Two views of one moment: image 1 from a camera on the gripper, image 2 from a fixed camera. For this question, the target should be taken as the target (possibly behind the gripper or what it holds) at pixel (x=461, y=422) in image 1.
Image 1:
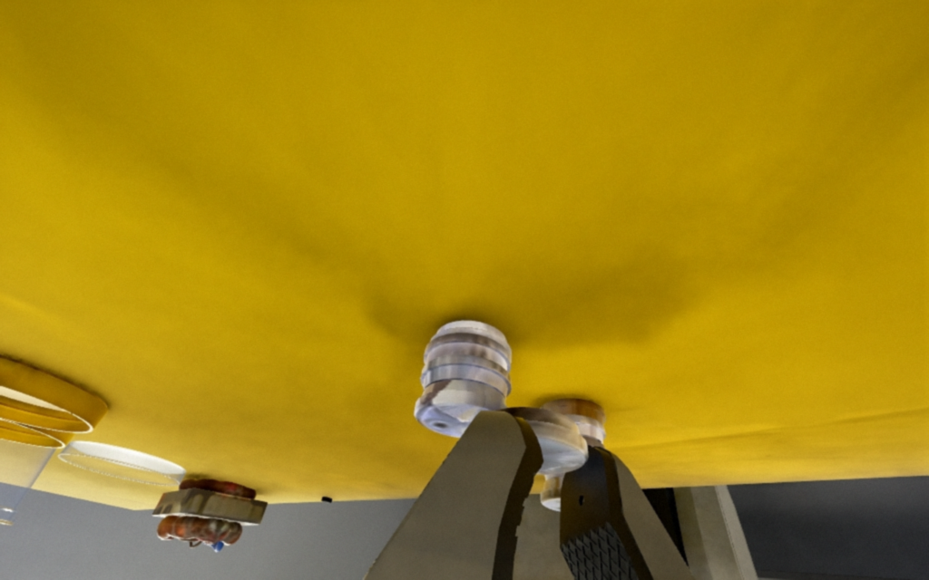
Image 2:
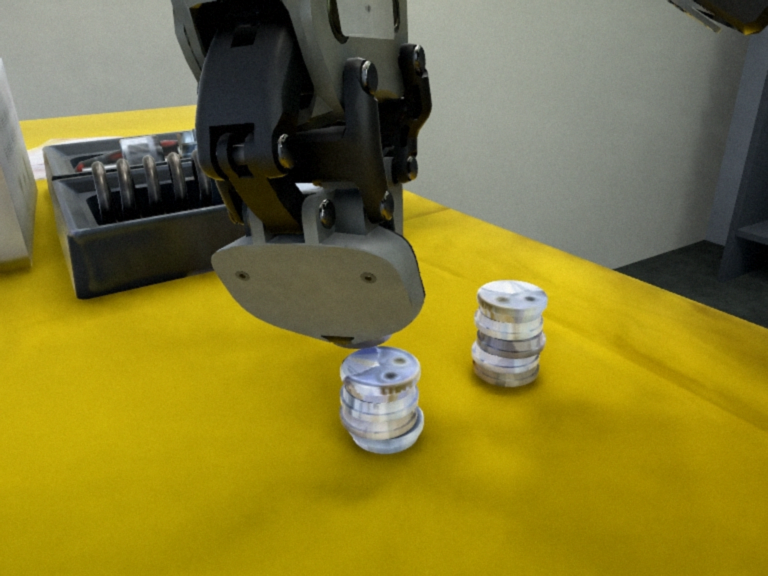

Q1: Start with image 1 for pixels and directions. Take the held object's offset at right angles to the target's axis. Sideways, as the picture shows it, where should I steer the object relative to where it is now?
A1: Further left
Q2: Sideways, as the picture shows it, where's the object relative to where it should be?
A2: Too far right
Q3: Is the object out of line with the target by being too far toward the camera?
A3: Yes
